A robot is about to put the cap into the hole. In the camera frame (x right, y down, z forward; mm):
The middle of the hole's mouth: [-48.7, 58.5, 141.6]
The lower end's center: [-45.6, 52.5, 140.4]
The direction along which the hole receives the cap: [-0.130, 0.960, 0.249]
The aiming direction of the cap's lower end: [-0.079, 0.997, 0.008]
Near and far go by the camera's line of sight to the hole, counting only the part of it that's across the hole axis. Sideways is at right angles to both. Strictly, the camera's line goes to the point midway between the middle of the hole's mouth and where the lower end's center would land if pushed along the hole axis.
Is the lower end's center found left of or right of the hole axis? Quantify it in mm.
right, 2.2 mm

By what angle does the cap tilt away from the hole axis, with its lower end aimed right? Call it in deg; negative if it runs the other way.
-1

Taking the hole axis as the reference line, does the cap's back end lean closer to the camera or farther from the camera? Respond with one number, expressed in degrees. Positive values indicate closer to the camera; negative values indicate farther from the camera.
-14
